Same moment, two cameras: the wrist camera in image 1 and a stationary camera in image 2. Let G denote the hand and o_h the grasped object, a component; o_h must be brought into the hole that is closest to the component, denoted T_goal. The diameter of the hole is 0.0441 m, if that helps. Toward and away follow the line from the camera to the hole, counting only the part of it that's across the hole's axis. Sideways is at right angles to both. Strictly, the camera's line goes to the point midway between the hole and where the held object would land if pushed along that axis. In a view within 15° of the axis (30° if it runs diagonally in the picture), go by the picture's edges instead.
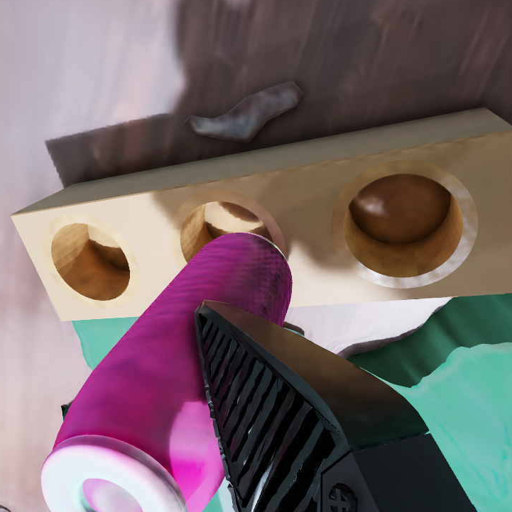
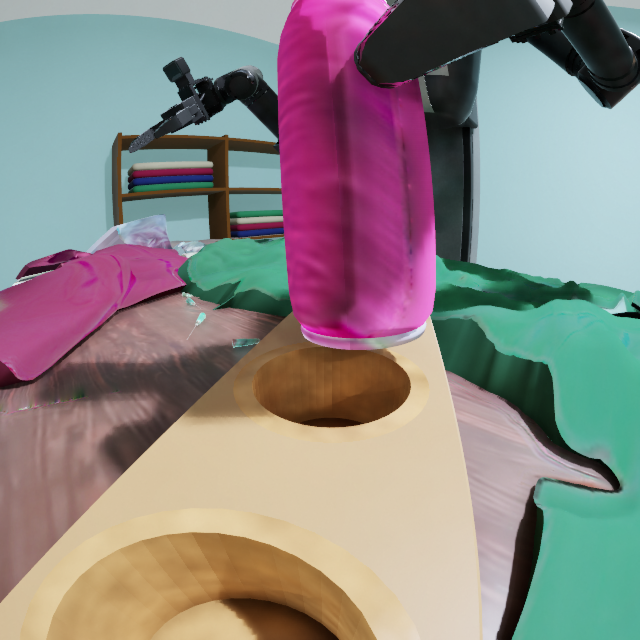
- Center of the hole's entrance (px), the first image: (226, 248)
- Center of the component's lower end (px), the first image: (247, 272)
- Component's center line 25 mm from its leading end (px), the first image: (229, 302)
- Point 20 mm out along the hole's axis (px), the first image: (210, 270)
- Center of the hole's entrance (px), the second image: (331, 378)
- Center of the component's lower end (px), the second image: (363, 327)
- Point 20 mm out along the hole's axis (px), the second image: (331, 309)
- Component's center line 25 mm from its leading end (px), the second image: (360, 241)
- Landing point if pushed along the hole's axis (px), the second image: (362, 362)
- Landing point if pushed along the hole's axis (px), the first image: (254, 259)
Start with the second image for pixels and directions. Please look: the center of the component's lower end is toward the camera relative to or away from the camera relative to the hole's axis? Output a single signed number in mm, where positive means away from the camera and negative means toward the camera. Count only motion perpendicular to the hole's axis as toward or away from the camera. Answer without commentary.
10
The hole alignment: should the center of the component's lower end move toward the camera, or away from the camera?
Toward
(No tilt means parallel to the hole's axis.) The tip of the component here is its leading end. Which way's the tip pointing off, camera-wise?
Toward the camera.
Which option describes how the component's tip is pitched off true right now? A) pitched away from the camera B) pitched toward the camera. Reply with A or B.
B
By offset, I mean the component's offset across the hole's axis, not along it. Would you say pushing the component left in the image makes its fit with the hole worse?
No
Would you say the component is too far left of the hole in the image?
No
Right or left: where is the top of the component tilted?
left
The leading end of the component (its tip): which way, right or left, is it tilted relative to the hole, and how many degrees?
Right, 3°
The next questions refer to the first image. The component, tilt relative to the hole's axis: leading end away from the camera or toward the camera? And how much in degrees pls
5 degrees away
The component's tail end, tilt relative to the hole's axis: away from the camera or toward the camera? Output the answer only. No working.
Toward
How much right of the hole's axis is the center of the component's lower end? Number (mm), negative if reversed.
13
